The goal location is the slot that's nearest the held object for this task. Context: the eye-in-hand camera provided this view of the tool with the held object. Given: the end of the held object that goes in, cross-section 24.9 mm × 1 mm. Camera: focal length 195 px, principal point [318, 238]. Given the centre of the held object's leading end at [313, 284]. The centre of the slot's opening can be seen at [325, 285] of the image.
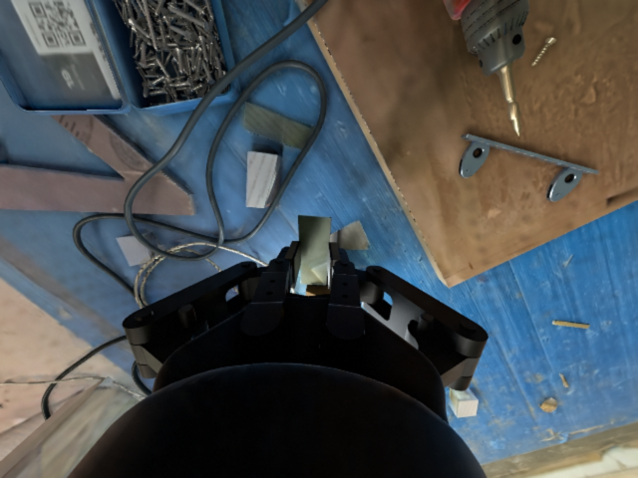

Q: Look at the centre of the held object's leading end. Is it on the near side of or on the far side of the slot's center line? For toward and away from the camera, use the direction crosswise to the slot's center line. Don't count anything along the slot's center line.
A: Near side
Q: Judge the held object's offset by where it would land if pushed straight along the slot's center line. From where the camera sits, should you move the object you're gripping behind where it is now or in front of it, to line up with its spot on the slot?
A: Behind
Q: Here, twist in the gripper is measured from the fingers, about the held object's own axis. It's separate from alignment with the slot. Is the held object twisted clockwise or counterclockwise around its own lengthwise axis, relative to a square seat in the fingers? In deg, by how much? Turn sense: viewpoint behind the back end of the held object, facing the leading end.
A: Clockwise, 2°
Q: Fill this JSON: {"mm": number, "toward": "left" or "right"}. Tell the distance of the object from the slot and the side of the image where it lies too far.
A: {"mm": 11, "toward": "left"}
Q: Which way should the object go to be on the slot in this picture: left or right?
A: right
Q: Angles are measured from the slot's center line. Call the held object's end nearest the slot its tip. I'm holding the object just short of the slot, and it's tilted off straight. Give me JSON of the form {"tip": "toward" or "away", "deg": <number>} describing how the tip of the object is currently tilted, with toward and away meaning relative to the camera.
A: {"tip": "away", "deg": 12}
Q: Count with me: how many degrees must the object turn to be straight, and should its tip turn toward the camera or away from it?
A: 12 degrees, toward the camera.
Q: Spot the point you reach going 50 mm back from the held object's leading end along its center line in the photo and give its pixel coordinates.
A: [314, 239]
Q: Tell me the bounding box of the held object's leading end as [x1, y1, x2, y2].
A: [300, 283, 325, 286]
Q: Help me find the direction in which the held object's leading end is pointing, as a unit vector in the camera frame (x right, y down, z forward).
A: [-0.03, 0.85, 0.52]
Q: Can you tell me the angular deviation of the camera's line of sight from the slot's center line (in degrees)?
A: 57°
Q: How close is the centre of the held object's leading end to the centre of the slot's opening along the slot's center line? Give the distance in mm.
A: 2 mm
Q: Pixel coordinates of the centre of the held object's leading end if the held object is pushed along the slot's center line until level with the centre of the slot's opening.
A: [313, 286]
